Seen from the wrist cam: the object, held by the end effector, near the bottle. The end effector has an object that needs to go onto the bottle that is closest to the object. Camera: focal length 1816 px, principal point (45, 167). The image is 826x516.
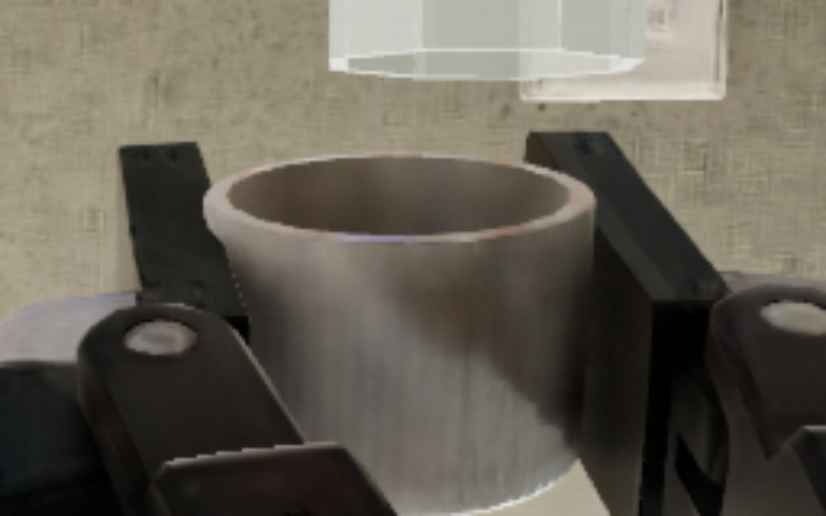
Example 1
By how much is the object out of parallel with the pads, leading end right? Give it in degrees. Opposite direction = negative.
0
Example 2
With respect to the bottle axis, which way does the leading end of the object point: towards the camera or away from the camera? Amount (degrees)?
Towards, 16°
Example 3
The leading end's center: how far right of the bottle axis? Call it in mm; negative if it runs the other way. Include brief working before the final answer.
Leading end at (396, 189), bottle at (479, 65)
Gap along the axis ≈ 10.6 mm
Pushed straight on, it lands at (397, 62)
Its miss has a component of 81.6 px left
Scale that way ≈ 12.21 px/mm
Offset = 81.6 / 12.21 = 6.7 mm
Answer: -6.7
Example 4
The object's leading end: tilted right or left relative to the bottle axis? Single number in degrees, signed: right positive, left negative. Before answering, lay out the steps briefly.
Leading end at (396, 189)
20 mm back along its center line: (393, 415)
If it were straight, that would be at (392, 430)
The difference has a component of 1.0 px left
At about 12.05 px/mm, that's 1.0 / 12.05 = 0.1 mm
Its tail end leans asin(0.1 / 20) = 0° that way
Answer: 0
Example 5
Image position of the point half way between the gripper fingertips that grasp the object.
(353, 237)
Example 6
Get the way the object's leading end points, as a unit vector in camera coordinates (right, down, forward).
[-0.03, -0.97, -0.23]
